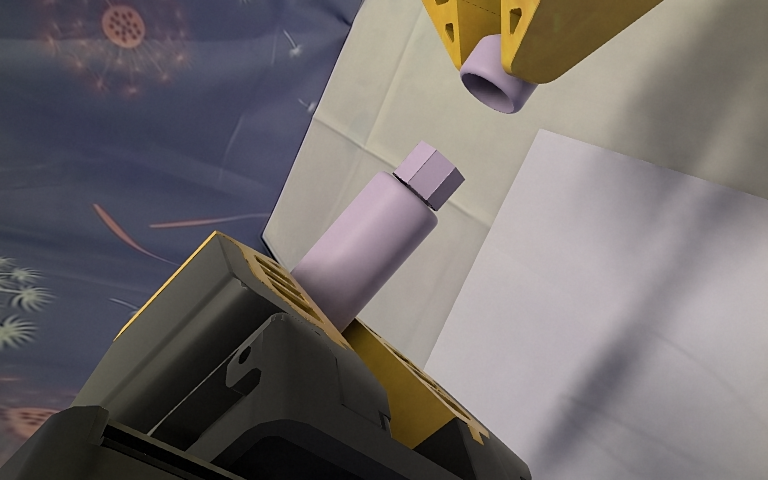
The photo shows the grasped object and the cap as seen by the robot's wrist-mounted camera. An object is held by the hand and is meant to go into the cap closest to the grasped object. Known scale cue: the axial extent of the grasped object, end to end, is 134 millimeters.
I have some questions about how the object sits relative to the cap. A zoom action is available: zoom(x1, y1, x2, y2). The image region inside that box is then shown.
zoom(210, 20, 670, 480)
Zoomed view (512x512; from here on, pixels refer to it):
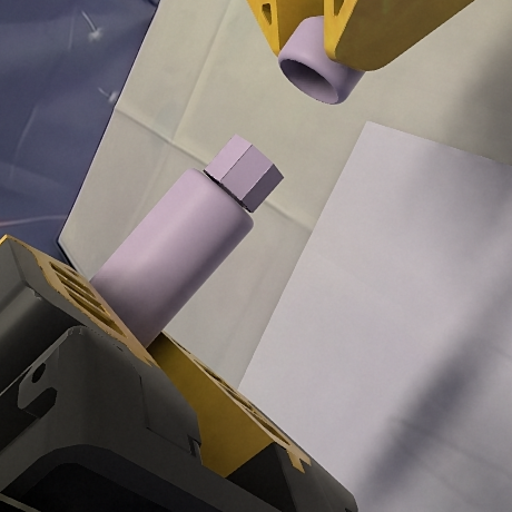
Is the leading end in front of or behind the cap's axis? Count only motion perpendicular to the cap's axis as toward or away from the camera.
in front
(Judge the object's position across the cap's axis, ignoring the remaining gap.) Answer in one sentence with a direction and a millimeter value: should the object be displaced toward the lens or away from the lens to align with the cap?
It should be displaced 12.2 mm away from the lens.
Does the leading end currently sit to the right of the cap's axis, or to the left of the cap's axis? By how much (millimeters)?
0.4 mm right
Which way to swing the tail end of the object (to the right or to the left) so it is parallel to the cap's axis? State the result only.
right
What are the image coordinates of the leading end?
(258,156)
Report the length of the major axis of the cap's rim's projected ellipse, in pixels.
69
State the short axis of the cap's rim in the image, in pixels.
24
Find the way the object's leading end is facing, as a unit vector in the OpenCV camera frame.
[0.66, -0.75, -0.04]
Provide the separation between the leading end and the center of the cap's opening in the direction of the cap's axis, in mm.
26.2
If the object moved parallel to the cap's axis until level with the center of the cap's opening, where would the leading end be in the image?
(320,68)
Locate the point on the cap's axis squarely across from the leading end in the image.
(251,162)
